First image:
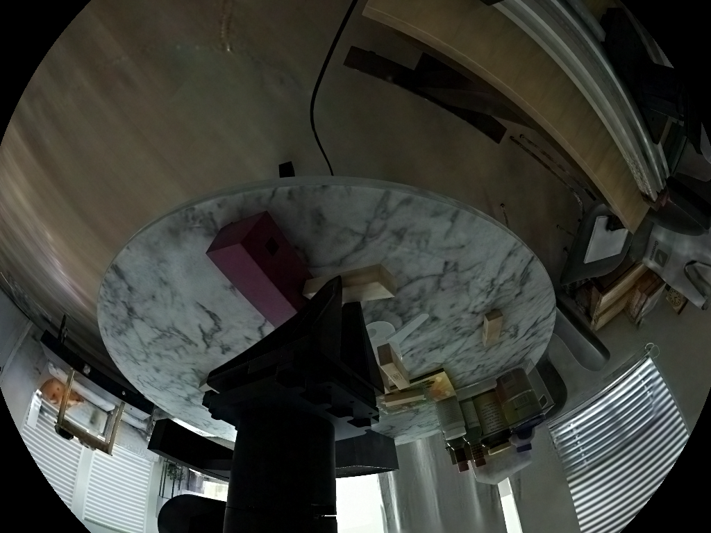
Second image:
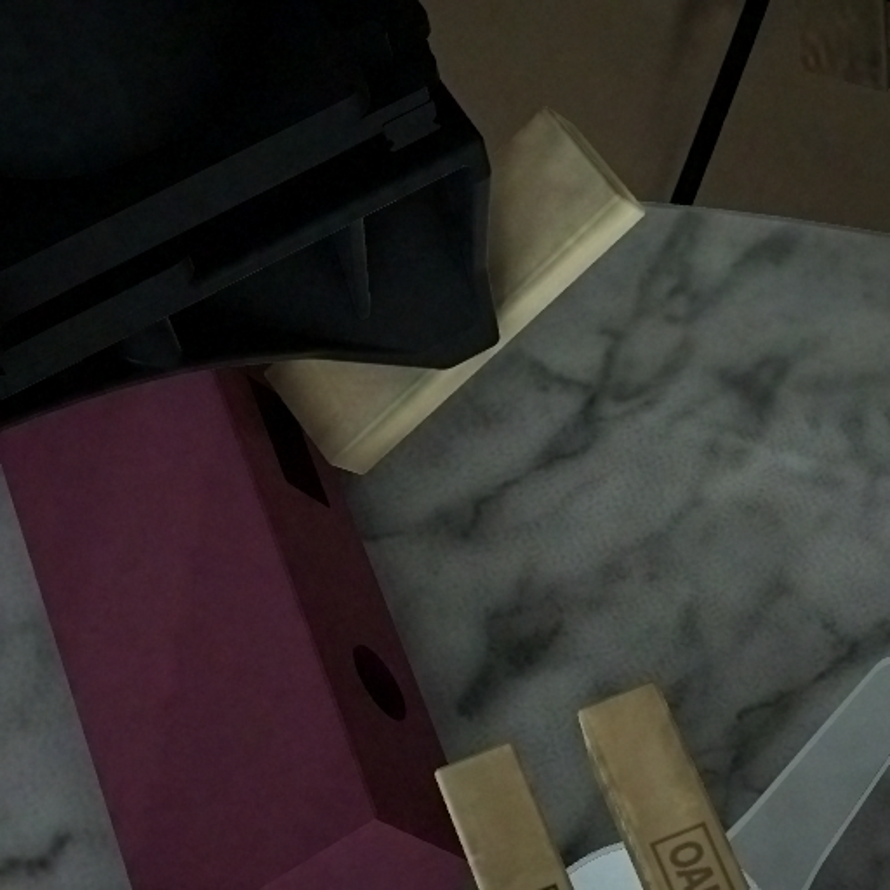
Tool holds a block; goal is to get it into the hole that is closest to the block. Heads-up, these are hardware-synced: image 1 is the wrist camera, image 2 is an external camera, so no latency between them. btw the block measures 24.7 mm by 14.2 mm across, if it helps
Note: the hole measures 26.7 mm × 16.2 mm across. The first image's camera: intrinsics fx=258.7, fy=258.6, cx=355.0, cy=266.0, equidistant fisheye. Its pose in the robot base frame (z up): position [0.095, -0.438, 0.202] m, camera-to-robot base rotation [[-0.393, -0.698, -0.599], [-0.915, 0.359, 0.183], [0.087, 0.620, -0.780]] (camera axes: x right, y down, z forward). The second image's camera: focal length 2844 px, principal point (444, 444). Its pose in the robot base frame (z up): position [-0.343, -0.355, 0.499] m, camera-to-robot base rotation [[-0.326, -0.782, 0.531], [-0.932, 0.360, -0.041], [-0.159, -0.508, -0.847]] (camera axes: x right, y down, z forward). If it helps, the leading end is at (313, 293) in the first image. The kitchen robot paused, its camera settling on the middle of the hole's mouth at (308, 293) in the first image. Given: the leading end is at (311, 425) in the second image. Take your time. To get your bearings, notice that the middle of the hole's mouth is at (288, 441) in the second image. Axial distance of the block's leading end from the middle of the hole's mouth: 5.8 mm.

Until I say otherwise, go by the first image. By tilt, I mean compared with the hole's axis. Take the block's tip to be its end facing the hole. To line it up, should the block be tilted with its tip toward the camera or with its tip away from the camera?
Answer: Tilt it 9° with its tip toward the camera.
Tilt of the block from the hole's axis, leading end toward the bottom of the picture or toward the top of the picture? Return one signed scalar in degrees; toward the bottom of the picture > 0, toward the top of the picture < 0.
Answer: +4
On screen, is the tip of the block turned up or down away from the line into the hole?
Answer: down
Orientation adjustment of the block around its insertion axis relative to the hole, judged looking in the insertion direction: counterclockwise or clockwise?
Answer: clockwise
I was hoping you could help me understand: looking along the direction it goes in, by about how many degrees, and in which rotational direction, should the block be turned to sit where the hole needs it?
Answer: 13° clockwise
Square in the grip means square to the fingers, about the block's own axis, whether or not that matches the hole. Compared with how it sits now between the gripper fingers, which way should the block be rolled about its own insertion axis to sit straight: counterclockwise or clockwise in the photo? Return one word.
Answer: clockwise
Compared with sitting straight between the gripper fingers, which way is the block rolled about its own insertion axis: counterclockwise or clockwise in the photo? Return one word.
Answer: counterclockwise
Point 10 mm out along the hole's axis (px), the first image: (317, 293)
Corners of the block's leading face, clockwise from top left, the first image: (305, 279), (324, 292), (320, 306), (301, 294)
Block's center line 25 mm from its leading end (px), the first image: (334, 289)
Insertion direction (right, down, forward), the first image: [-0.88, 0.10, 0.46]
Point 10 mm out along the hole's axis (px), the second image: (329, 414)
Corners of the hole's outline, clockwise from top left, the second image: (245, 373), (290, 402), (331, 509), (286, 481)
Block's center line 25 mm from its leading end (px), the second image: (404, 338)
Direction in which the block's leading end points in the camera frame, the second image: [-0.72, 0.66, 0.22]
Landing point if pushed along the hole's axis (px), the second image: (287, 441)
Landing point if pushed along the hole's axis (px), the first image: (308, 293)
